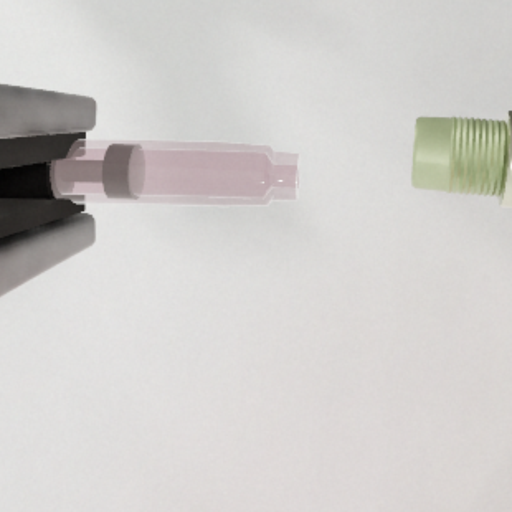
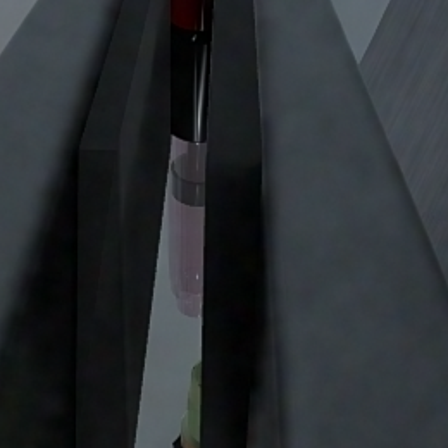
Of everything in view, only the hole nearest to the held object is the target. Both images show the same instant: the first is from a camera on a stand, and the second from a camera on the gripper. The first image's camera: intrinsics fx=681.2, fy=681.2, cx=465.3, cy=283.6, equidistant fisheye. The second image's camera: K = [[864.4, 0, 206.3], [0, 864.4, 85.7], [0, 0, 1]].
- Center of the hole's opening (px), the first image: [413, 152]
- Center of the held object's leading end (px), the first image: [298, 176]
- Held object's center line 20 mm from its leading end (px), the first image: [134, 172]
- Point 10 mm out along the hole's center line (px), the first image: [327, 147]
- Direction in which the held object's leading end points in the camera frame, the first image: [0.99, 0.04, 0.16]
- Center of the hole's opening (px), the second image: [220, 373]
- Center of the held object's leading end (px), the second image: [196, 302]
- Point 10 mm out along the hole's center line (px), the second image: [221, 319]
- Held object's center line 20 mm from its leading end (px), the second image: [197, 187]
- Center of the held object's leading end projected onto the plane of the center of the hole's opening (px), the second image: [195, 374]
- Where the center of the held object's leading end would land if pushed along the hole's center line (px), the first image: [411, 183]
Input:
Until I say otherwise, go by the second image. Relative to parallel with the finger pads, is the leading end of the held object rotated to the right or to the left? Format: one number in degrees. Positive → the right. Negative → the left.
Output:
0
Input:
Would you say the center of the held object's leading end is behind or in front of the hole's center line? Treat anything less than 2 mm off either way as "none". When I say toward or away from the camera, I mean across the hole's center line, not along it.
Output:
none
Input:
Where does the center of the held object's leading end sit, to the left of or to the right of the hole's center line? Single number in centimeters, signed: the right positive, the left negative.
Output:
-0.35
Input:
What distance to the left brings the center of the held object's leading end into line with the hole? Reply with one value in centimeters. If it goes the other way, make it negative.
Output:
-0.35
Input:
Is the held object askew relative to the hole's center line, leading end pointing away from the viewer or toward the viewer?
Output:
Away
